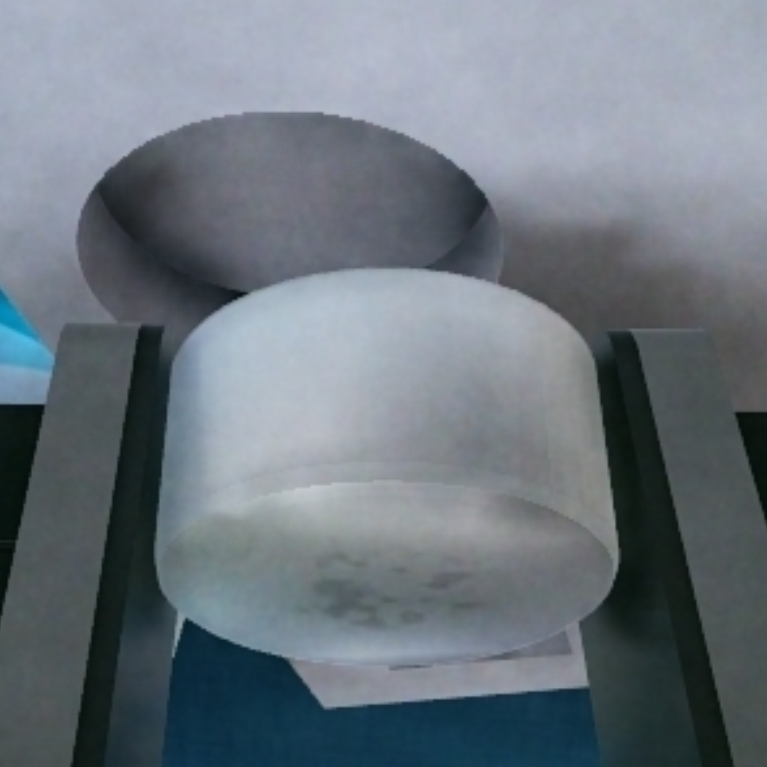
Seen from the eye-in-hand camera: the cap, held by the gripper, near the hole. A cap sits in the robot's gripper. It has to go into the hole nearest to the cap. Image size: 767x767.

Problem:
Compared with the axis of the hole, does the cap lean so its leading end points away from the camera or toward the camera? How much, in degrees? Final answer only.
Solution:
toward, 2°

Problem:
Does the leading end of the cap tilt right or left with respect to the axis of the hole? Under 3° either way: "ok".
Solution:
ok

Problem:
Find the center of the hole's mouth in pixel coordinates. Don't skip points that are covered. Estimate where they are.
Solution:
[290, 263]

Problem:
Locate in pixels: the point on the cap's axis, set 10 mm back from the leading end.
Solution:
[383, 520]

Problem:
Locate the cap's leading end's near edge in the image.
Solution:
[390, 265]

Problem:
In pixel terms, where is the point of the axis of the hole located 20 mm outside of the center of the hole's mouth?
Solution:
[281, 495]

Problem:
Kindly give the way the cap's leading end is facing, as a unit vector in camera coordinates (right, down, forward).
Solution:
[0.02, -0.82, 0.57]

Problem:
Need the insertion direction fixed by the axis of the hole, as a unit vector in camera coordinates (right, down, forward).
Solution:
[0.02, -0.80, 0.60]

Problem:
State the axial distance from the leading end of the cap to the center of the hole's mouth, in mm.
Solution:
12 mm

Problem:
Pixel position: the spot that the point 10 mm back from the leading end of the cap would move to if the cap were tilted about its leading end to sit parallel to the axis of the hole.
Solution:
[383, 518]

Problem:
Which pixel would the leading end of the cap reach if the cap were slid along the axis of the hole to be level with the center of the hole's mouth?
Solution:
[380, 263]
